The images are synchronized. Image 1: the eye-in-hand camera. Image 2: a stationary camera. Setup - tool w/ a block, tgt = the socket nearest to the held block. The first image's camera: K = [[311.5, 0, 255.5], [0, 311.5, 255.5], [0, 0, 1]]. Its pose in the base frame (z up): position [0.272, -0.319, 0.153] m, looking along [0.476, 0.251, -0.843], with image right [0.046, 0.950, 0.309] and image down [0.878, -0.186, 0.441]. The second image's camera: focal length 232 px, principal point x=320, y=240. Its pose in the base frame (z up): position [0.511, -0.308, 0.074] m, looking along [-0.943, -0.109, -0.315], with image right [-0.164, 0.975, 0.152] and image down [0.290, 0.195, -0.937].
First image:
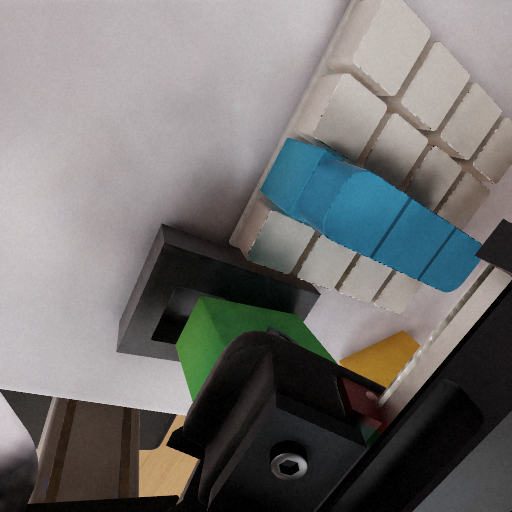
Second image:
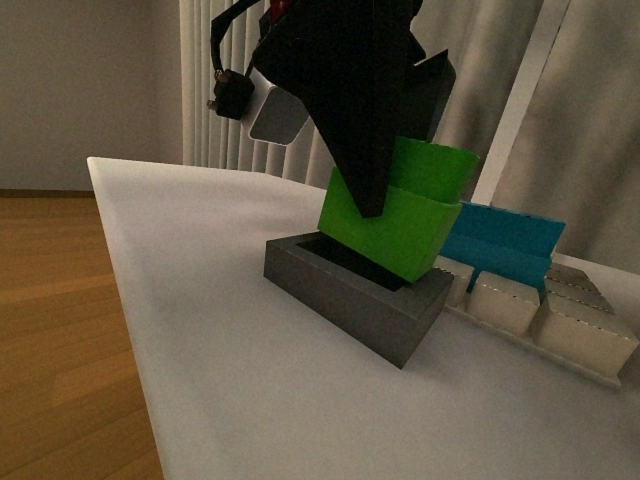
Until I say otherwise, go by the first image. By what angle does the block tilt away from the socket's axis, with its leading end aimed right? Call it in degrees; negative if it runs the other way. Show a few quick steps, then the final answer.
Leading end at x=241, y=328
10 mm back along its center line: x=249, y=342
If it were straight, that would be at x=246, y=341
The difference has a component of 1.9 px right
At about 2.05 px/mm, that's 1.9 / 2.05 = 0.9 mm
Its tail end leans asin(0.9 / 10) = 5° that way, so its leading end points left
Answer: -5

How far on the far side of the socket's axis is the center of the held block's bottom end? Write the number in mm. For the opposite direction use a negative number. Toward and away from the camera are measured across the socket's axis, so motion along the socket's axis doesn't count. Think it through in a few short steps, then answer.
The first image: leading end at x=241, y=328, socket at x=222, y=326
The second image: leading end at x=371, y=247, socket at x=353, y=258
Let g be the gap along the axis, d the offset away from the first image's camera, and s the offset to the right in the first image
s ≈ 8.7 mm
In the first image it looks 4.4 mm out along the axis: 0.66 g + 0.75 d - 0.03 s = 4.4
In the second image it looks 7.8 mm out along the axis: 0.93 g - 0.35 d + 0.09 s = 7.8
Solving: g = 7.4 mm, d = -0.3 mm
Answer: -0.3

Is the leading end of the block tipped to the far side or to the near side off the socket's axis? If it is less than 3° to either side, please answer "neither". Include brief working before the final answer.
If it were straight, the block would be seen about 43° from end-on
It's seen about 48° from end-on
Its tail end leans 48 - 43 = 5° to the far side, so its leading end points to the near side
Answer: near side
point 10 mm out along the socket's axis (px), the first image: x=226, y=339
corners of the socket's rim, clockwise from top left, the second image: x=294, y=244, x=328, y=236, x=419, y=273, x=394, y=292
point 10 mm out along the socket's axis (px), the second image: x=357, y=242
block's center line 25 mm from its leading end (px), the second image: x=386, y=206
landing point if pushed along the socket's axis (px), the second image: x=368, y=259
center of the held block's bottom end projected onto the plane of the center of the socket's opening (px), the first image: x=237, y=319

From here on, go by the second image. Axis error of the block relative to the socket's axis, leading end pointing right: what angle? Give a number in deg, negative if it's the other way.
-6

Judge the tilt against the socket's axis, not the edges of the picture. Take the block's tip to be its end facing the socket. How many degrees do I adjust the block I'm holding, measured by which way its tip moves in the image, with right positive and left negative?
6°
